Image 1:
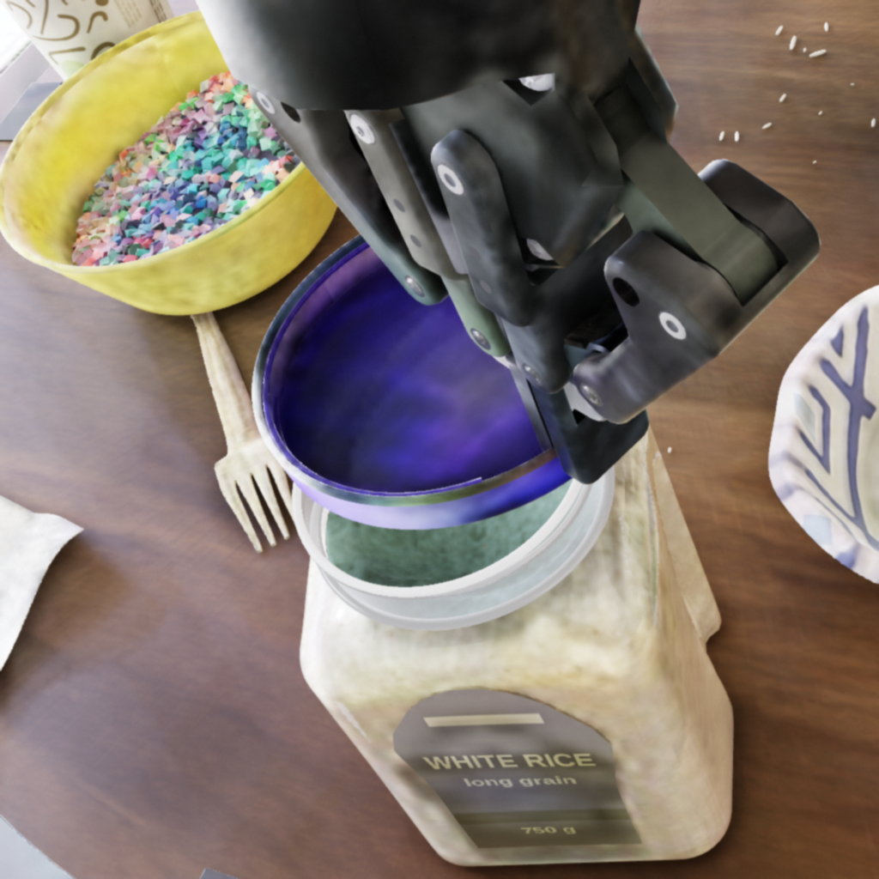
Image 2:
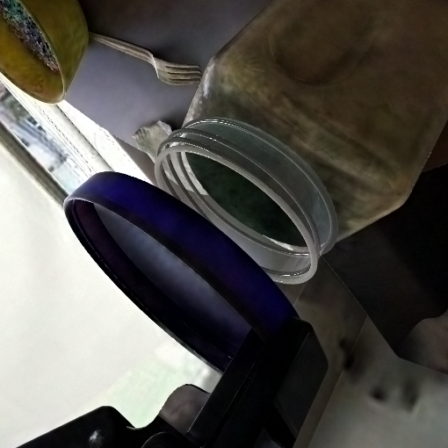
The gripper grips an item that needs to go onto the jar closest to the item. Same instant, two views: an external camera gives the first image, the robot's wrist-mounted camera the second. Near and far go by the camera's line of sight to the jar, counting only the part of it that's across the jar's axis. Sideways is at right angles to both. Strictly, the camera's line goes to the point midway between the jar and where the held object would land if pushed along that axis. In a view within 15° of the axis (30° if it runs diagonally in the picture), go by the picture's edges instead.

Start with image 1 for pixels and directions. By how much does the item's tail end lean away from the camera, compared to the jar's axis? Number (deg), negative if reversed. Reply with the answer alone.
1
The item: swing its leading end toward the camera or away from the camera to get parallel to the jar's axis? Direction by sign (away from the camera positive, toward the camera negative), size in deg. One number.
1
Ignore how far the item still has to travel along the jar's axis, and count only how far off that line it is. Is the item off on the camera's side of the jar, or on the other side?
the camera's side
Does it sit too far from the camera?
No.
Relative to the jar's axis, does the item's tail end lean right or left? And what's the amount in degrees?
1 deg right
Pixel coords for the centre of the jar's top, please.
(436, 459)
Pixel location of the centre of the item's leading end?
(464, 368)
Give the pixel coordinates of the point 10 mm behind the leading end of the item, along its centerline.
(451, 341)
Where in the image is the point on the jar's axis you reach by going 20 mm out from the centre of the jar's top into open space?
(411, 413)
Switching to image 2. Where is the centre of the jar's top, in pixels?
(227, 220)
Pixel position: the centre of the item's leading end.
(189, 271)
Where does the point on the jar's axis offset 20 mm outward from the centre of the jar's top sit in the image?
(200, 256)
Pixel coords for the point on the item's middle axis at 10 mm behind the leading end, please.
(172, 294)
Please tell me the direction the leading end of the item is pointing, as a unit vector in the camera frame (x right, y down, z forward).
[0.60, -0.63, 0.50]
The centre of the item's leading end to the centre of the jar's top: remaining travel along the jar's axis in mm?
33 mm
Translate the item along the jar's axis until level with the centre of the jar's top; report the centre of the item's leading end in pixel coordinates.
(239, 206)
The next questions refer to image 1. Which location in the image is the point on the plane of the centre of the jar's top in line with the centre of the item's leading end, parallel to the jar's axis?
(503, 448)
